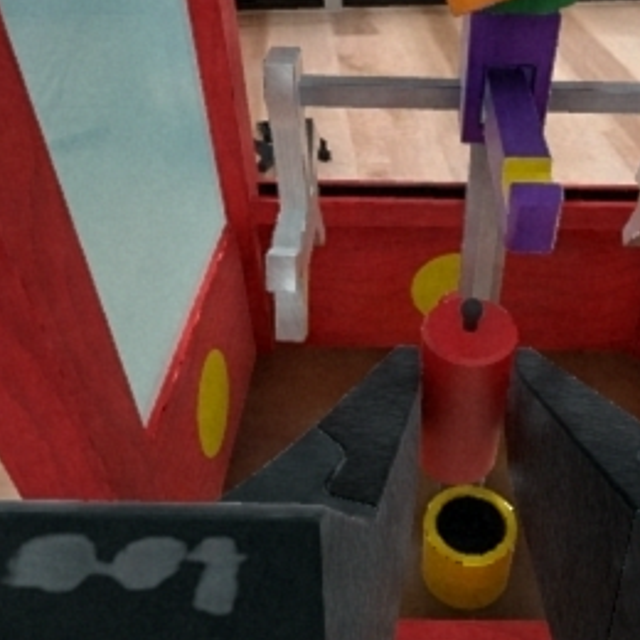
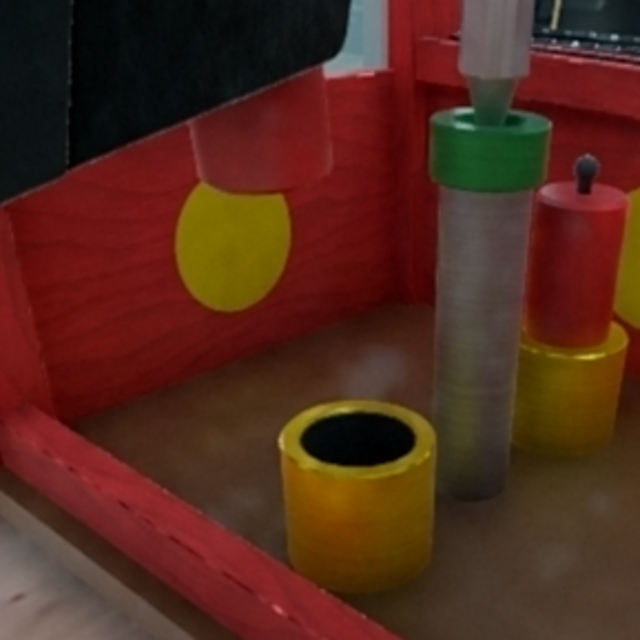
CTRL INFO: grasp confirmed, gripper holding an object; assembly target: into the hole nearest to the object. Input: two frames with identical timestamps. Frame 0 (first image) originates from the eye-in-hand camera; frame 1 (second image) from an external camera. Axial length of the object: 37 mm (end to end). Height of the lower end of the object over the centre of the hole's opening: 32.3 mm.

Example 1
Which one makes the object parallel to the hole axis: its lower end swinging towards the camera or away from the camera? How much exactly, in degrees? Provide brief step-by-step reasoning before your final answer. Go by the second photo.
Lower end at [267, 176]
10 mm back along its center line: [253, 72]
If it were straight, that would be at [259, 71]
The difference has a component of 0.9 px towards the camera
At about 1.58 px/mm, that's 0.9 / 1.58 = 0.6 mm
Its upper end leans asin(0.6 / 10) = 3° that way, so its lower end points away from the camera
So: 3° towards
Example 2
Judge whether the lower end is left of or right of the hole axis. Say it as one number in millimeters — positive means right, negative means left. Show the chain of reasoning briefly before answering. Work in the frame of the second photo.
Lower end at [267, 176], hole at [358, 435]
Gap along the axis ≈ 32.3 mm
Pushed straight in, it lands at [287, 441]
Its miss has a component of 71.6 px left
Scale that way ≈ 7.89 px/mm
Offset = 71.6 / 7.89 = 9.1 mm
So: -9.1
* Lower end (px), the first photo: [455, 453]
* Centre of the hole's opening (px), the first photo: [470, 523]
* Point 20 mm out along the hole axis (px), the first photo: [478, 464]
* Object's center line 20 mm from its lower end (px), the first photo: [464, 380]
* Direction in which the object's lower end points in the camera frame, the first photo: [-0.02, 0.71, 0.71]
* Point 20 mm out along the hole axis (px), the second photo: [355, 284]
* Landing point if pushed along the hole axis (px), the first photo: [446, 553]
